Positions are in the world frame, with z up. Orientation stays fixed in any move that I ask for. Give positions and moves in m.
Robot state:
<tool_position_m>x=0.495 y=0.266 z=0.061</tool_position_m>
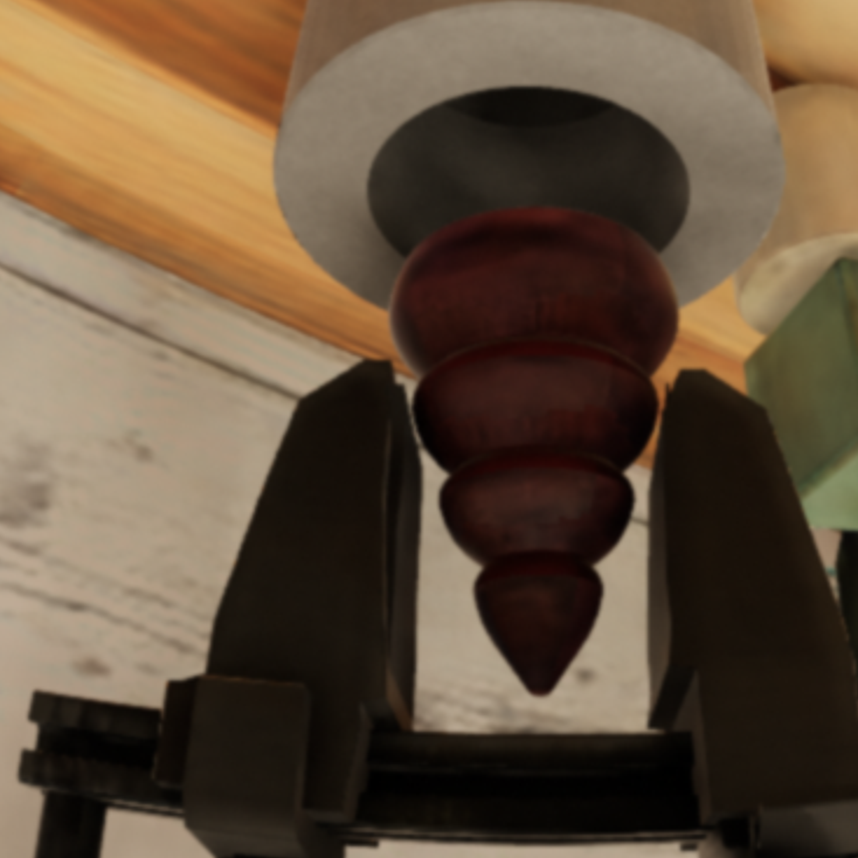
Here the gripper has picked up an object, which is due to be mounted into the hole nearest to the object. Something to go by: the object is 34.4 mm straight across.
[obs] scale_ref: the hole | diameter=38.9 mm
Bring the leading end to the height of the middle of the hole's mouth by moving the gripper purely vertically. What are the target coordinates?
x=0.495 y=0.266 z=0.056
